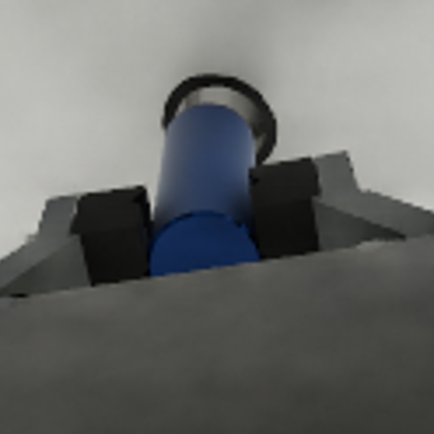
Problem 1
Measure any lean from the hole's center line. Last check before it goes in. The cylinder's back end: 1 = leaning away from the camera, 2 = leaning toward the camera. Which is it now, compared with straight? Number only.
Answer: 2

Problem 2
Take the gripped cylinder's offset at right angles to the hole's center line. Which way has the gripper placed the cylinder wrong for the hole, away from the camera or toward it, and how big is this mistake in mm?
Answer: Toward the camera, 2.2 mm.

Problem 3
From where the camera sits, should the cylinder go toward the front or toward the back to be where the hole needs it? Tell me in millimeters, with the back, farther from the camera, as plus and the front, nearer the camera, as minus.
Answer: +2.2 mm

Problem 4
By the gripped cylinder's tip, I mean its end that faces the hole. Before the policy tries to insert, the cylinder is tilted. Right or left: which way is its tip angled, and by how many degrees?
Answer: Left, 7 degrees

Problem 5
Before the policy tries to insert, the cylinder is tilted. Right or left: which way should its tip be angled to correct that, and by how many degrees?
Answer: Right, 7 degrees

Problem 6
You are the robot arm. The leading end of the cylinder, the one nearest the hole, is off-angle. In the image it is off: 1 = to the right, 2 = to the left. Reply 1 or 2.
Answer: 2
